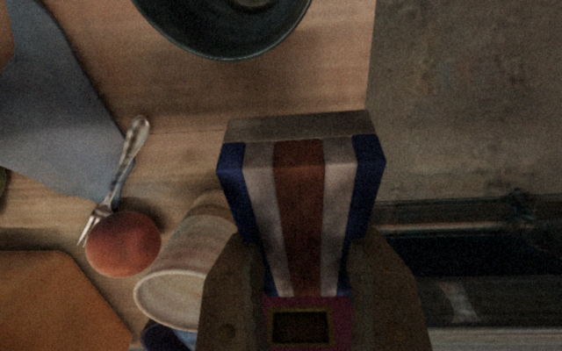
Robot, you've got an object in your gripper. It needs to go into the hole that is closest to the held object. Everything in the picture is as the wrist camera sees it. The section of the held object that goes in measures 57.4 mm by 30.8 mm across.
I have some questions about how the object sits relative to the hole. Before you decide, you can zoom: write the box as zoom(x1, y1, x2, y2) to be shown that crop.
zoom(150, 41, 460, 351)
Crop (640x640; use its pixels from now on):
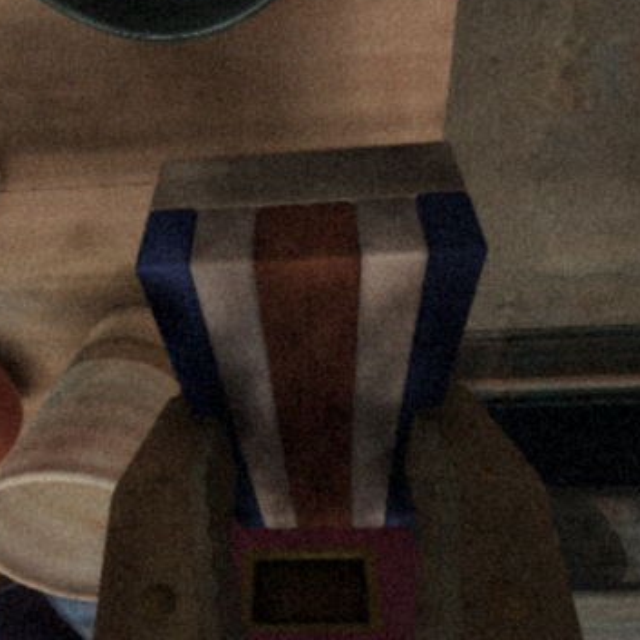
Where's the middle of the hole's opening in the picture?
(309, 587)
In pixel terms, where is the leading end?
(322, 482)
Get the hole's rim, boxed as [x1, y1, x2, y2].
[251, 552, 370, 623]
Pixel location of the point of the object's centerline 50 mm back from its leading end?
(317, 410)
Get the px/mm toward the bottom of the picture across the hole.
2.2
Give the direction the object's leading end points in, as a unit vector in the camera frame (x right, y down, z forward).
[0.09, 0.68, 0.73]
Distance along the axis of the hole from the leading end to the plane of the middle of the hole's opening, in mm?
Unclear when looking along the axis: about 125 to 158 mm. A look from the side would help.
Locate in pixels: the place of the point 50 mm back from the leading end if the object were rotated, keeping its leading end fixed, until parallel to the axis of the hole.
(316, 409)
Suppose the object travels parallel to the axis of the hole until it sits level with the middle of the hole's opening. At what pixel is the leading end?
(329, 583)
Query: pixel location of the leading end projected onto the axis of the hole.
(291, 487)
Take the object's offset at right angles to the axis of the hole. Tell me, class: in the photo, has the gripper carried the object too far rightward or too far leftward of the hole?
It has carried it too far rightward.
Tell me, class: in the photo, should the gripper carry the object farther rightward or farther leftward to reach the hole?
It should carry it farther leftward.
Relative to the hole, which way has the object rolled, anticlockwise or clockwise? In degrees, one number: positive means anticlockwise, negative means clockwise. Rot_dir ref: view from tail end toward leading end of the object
0
